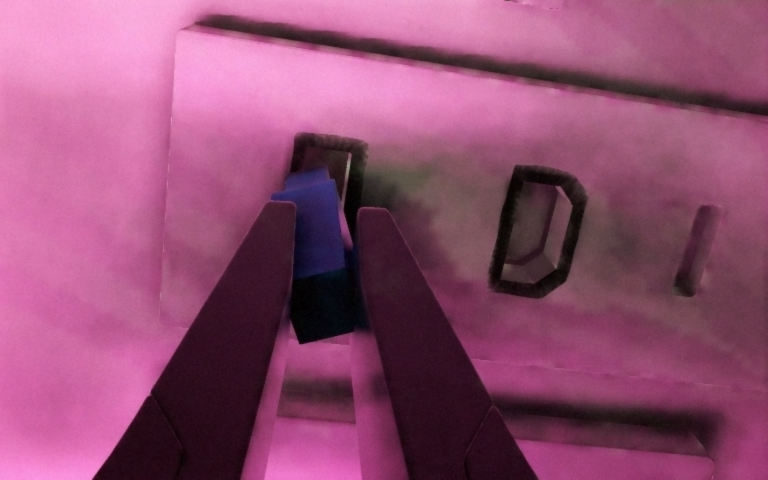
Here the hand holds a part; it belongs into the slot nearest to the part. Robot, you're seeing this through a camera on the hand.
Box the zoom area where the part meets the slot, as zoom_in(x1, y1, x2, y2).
zoom_in(220, 80, 480, 340)
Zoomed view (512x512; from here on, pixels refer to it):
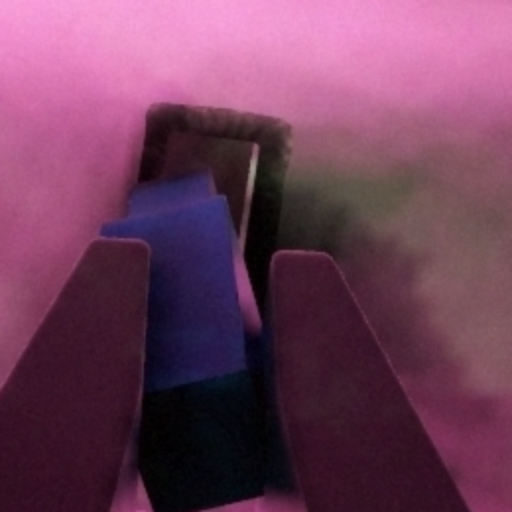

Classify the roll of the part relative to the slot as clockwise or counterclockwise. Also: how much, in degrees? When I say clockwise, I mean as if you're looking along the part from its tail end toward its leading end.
counterclockwise, 22.6°

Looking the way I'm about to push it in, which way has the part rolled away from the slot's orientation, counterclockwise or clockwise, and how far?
Counterclockwise, 22.6°.

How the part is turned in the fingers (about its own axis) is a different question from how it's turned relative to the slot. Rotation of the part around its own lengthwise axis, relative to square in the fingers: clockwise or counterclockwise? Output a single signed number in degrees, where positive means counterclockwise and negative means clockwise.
+18.8

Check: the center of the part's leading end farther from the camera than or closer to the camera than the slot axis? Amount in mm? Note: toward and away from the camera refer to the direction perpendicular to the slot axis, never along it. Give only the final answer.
farther, 1.8 mm

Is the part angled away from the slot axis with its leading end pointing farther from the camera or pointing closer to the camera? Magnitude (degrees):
closer, 5.6°

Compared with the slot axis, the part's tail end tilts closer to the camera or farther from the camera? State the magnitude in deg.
farther, 5.6°
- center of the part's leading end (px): (200, 277)
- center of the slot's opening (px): (199, 249)
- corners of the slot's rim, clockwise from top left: (167, 129), (261, 142), (228, 362), (139, 352)
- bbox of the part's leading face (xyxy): [131, 166, 265, 381]
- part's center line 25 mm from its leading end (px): (201, 435)
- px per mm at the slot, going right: 12.1
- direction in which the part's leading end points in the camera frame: [-0.08, -0.44, 0.89]
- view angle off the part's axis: 24.8°
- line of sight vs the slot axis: 18.1°
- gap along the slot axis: 1.8 mm
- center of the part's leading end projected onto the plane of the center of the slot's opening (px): (200, 270)
